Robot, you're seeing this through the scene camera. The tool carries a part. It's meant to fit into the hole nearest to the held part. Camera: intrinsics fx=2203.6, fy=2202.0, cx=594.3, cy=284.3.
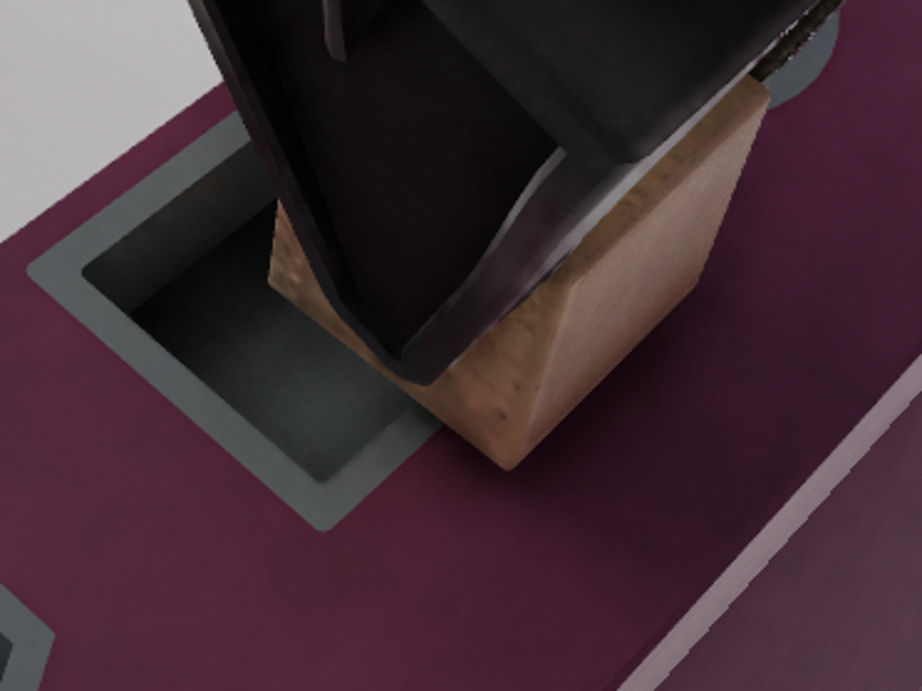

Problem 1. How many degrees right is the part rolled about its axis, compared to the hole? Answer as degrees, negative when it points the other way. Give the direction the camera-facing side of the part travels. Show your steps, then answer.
Across its leading end, its midline runs from (369, 196) to (606, 377)
Matched to the hole, that would run from (370, 195) to (605, 378)
So it's rolled about 1° right
Final answer: +1

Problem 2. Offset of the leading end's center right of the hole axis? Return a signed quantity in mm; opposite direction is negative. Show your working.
Leading end at (486, 285), hole at (313, 280)
Gap along the axis ≈ 1.6 mm
Pushed straight in, it lands at (482, 294)
Its miss has a component of 165.7 px right
Scale that way ≈ 10.4 px/mm
Offset = 165.7 / 10.4 = 15.9 mm
Final answer: +15.9

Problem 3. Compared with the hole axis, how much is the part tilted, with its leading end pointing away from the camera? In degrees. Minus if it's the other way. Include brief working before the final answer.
If it were straight, the part would be seen about 35° from end-on
It's seen about 36° from end-on
Its rear end leans 36 - 35 = 1° away from the camera, so its leading end points towards the camera
Final answer: -1

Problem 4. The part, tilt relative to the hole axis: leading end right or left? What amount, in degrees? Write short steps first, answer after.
Leading end at (486, 285)
10 mm back along its center line: (502, 224)
If it were straight, that would be at (507, 227)
The difference has a component of 5.5 px left
At about 10.74 px/mm, that's 5.5 / 10.74 = 0.5 mm
Its rear end leans asin(0.5 / 10) = 3° that way, so its leading end points right
Final answer: 3° right

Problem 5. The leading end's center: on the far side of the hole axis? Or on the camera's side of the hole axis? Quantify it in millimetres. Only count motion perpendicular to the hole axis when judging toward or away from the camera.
4.1 mm to the far side

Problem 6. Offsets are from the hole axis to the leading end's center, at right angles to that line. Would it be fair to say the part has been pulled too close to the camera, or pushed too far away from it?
pushed

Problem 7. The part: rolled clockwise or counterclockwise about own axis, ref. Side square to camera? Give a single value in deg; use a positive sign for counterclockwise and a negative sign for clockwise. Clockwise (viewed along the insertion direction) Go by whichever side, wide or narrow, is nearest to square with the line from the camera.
-27
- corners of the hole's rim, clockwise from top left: (76, 271), (307, 97), (538, 289), (321, 486)
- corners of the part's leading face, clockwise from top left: (264, 284), (466, 114), (698, 286), (507, 476)
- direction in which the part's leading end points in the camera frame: [-0.19, 0.57, 0.80]
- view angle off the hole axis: 34°
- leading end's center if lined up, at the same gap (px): (316, 271)
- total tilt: 3°
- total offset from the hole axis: 16.5 mm
